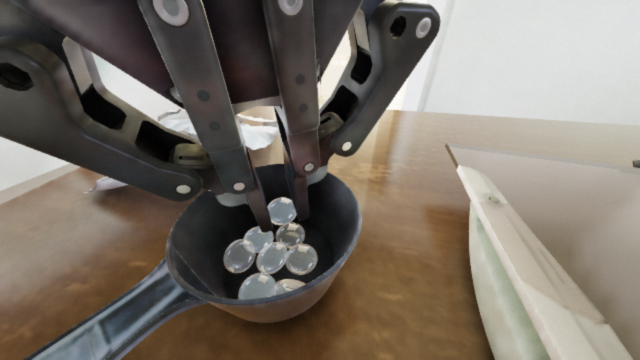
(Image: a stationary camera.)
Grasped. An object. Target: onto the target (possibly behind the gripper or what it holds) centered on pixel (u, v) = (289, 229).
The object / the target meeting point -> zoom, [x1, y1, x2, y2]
[230, 180, 330, 280]
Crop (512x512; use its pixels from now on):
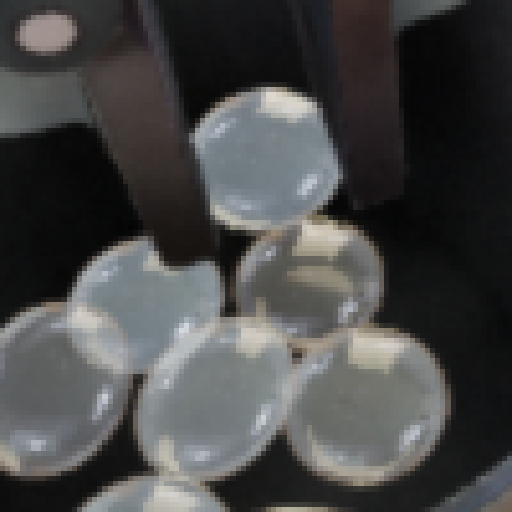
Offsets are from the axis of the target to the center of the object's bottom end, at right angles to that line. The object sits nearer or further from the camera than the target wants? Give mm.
Further, 3.6 mm.
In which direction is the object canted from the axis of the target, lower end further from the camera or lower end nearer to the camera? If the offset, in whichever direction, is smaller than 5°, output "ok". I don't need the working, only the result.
further
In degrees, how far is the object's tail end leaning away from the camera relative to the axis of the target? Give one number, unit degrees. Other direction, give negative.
-9
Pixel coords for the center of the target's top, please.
[306, 252]
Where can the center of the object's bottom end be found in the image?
[269, 174]
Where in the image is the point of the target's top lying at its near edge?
[310, 288]
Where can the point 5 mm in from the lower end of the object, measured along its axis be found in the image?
[263, 149]
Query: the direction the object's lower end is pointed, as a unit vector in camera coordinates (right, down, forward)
[0.02, 0.70, 0.71]
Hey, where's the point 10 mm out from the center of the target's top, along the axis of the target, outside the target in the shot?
[299, 195]
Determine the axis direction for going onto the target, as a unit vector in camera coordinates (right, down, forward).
[-0.01, 0.82, 0.58]
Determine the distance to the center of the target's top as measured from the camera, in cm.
14.1 cm
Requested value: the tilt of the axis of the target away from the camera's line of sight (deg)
42
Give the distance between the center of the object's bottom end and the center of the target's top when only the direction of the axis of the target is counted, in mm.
10.6
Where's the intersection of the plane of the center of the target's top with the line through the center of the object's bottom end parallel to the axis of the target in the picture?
[277, 235]
